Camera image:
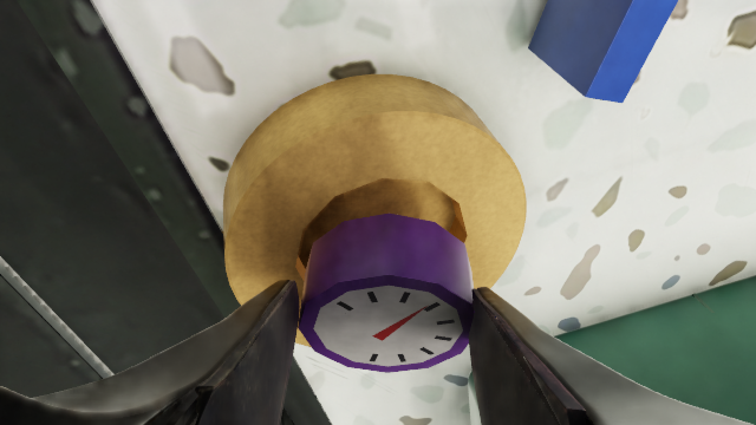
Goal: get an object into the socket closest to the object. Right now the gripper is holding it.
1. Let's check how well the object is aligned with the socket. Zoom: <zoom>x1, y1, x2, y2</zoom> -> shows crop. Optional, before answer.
<zoom>200, 100, 500, 400</zoom>
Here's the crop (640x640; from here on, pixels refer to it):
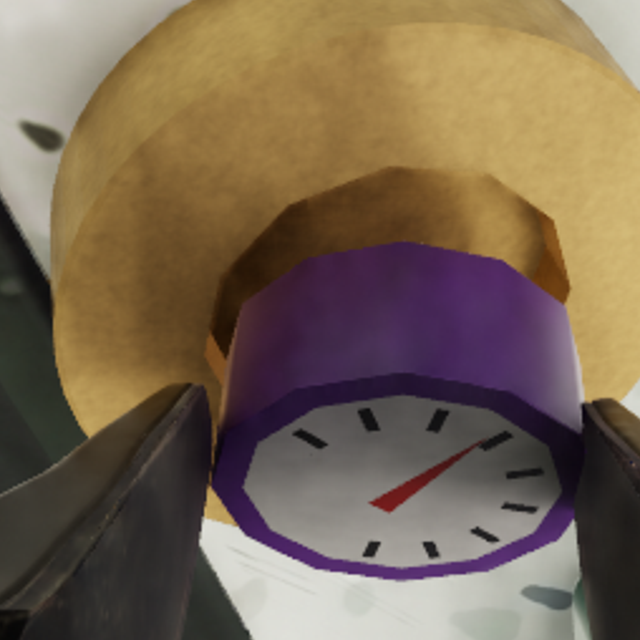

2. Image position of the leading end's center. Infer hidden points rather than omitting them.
(402, 360)

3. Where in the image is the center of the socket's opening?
(392, 321)

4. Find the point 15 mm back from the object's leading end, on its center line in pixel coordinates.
(402, 455)

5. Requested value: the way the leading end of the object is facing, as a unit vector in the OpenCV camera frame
[0.02, -0.72, 0.69]

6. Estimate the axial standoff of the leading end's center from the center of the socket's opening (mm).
8.4

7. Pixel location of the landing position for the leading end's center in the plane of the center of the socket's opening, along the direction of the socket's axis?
(388, 320)

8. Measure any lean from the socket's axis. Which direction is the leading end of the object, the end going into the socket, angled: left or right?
right

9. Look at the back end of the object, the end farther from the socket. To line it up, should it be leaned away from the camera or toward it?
Toward it

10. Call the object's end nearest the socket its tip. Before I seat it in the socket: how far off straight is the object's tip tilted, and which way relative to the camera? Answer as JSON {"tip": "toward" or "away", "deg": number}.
{"tip": "toward", "deg": 4}

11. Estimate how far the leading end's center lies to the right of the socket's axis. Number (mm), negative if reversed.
-0.6
